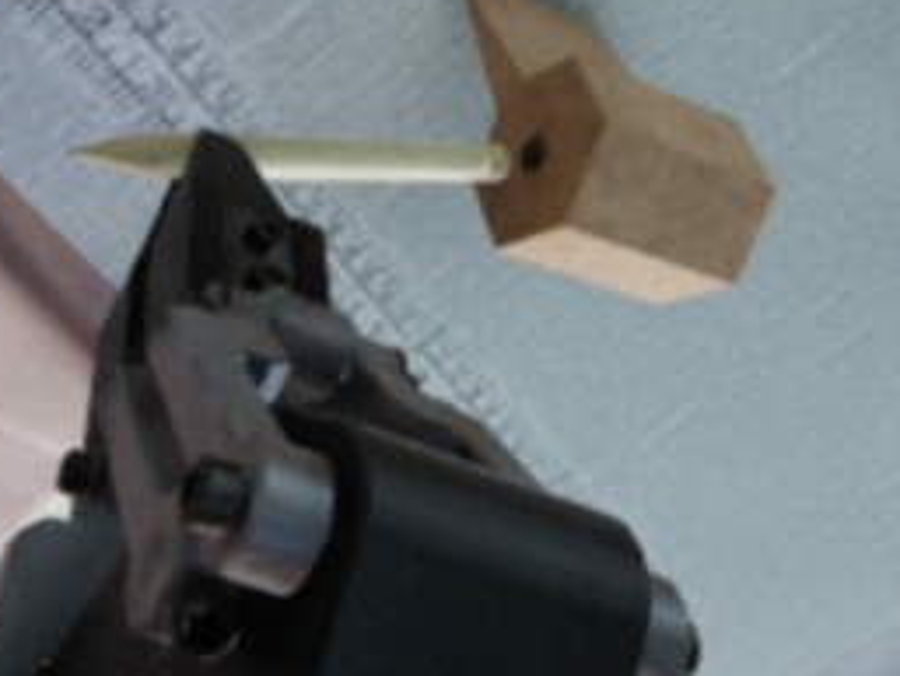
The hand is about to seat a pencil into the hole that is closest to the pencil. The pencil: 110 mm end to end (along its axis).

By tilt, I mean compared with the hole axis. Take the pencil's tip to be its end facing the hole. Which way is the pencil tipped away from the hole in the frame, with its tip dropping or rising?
rising

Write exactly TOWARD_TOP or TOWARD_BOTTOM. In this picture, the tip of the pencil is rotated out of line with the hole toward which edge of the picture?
TOWARD_TOP

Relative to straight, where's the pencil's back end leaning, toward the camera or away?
It's leaning toward the camera.

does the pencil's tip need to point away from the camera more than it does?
no

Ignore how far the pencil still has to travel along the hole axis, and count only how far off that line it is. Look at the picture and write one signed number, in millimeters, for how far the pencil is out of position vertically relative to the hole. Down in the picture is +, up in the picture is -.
+4.7 mm

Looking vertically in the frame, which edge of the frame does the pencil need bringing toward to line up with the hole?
The top edge

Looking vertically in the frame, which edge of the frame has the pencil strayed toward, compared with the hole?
The bottom edge
